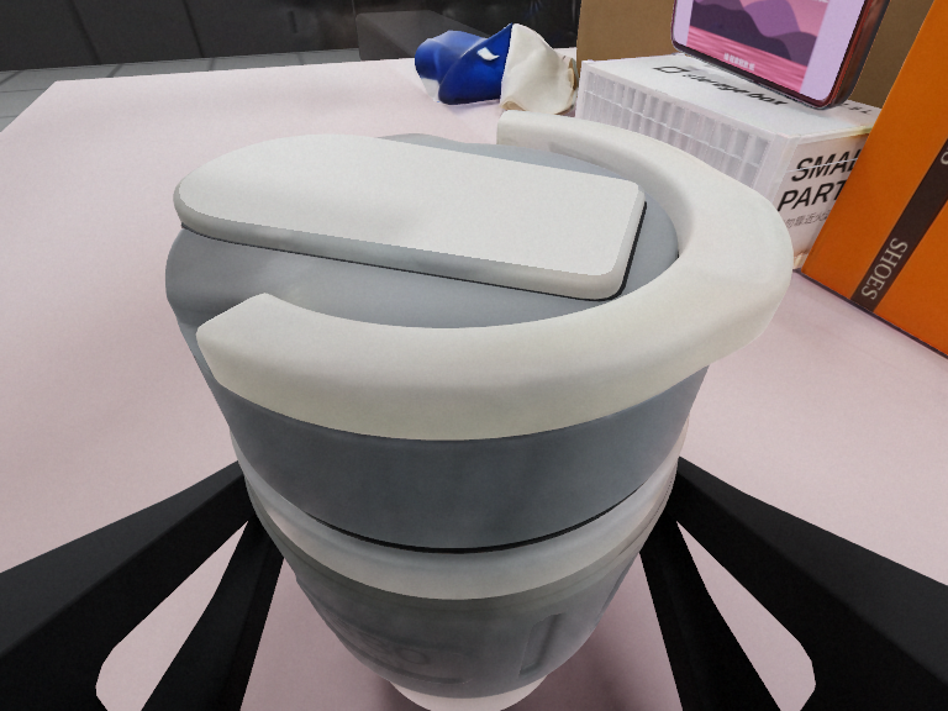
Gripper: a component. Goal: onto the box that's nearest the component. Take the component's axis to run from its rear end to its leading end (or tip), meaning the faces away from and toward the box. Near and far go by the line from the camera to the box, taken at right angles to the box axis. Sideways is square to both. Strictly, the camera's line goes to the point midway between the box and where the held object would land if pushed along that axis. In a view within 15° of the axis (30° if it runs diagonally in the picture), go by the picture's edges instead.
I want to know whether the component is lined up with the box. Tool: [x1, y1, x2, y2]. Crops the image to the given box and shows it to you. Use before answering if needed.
[388, 0, 948, 560]
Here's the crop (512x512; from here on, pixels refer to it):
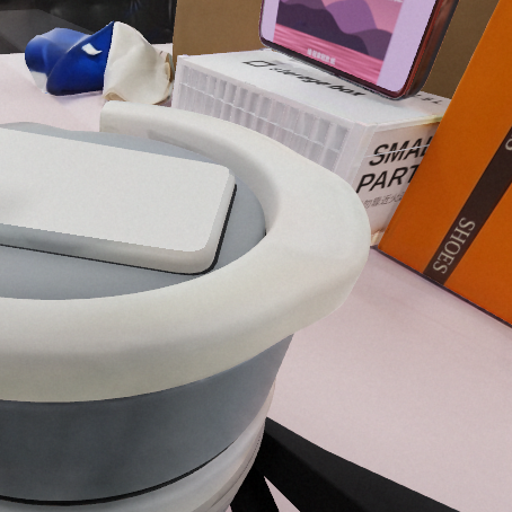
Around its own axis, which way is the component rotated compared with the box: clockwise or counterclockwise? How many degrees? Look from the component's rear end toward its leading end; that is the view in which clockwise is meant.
Clockwise, 5°
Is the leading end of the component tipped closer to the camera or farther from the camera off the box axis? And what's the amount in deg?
Farther, 9°
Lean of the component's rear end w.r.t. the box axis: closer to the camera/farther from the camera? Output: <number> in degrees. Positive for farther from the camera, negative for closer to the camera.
-9
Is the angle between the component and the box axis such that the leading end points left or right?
Right
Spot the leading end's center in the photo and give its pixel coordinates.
(323, 68)
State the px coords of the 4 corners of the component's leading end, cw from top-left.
(262, 46), (272, 43), (405, 99), (392, 103)
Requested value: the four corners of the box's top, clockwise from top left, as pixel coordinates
(177, 56), (266, 48), (485, 107), (367, 126)
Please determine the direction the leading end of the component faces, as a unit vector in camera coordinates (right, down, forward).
[0.16, 0.66, 0.73]
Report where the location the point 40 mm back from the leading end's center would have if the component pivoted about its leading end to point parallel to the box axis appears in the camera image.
(344, 2)
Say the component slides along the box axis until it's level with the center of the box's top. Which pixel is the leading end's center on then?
(320, 78)
